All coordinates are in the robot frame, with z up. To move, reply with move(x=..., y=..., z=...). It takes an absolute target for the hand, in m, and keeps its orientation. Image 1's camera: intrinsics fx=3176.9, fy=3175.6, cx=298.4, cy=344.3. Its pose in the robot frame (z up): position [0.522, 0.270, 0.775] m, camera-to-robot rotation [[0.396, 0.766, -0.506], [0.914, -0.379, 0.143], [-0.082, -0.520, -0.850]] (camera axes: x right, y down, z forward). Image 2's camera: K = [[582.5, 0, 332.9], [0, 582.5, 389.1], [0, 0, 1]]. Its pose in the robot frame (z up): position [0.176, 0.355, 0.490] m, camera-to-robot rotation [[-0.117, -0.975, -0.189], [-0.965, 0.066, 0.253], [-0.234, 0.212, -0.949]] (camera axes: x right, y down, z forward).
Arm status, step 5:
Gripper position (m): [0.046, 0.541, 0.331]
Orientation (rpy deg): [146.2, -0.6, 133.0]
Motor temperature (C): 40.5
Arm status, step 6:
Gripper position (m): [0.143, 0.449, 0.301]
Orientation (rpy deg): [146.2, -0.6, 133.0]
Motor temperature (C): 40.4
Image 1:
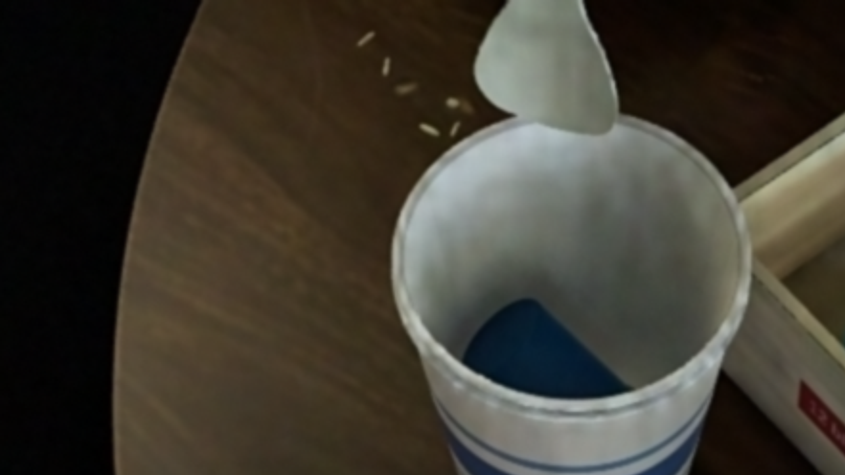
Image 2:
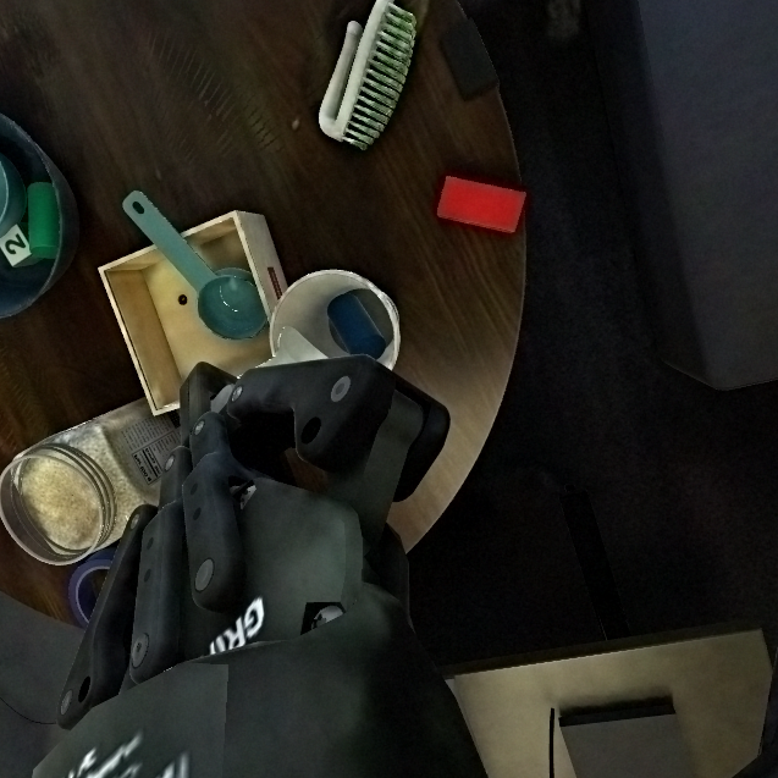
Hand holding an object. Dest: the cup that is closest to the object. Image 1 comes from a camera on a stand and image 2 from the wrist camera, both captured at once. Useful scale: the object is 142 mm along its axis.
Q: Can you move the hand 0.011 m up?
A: move(x=0.143, y=0.449, z=0.312)
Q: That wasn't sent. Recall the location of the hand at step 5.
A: [0.046, 0.541, 0.331]
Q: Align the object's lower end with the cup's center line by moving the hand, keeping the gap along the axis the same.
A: move(x=0.142, y=0.453, z=0.301)
